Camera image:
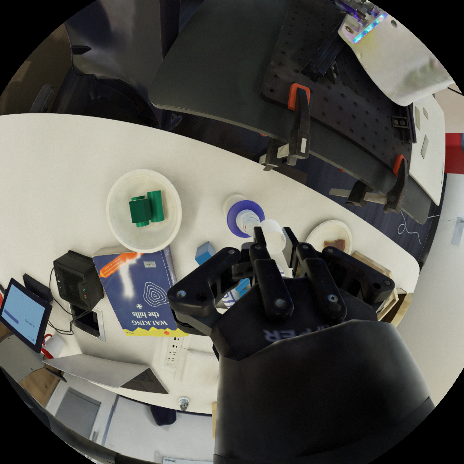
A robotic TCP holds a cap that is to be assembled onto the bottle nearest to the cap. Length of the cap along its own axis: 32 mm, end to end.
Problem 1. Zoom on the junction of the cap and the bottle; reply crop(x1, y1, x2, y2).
crop(220, 180, 320, 280)
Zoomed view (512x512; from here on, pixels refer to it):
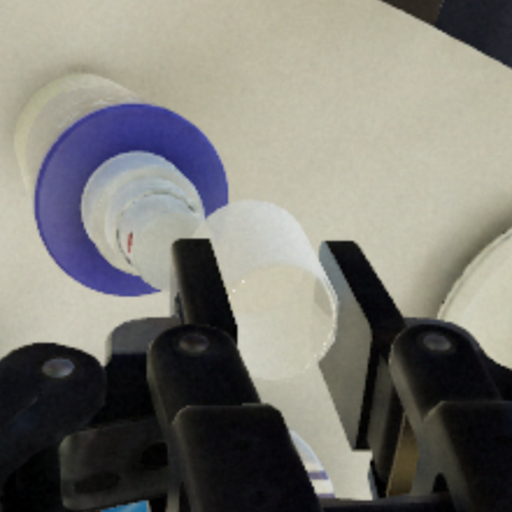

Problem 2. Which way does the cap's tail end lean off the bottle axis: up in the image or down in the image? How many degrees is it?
Down, 5 deg

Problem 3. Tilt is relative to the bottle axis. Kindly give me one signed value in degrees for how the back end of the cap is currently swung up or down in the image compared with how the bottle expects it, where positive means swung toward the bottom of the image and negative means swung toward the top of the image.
+5°

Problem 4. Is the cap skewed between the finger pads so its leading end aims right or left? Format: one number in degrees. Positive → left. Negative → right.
0

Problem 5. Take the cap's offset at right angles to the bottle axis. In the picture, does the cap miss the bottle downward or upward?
It misses upward in the picture.

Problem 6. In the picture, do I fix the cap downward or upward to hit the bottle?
Fix it downward in the picture.

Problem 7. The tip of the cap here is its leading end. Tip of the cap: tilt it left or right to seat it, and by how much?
Left by 6°

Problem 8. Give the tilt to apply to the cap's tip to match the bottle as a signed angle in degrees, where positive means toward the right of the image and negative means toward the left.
-6°

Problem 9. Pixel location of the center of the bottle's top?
(174, 252)

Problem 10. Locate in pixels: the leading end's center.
(248, 260)

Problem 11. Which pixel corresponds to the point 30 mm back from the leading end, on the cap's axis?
(276, 319)

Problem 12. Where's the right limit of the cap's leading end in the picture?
(309, 261)

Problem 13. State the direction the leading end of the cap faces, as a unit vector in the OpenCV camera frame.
[0.03, -0.34, 0.94]

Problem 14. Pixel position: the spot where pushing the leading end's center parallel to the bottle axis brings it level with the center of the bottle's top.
(234, 247)
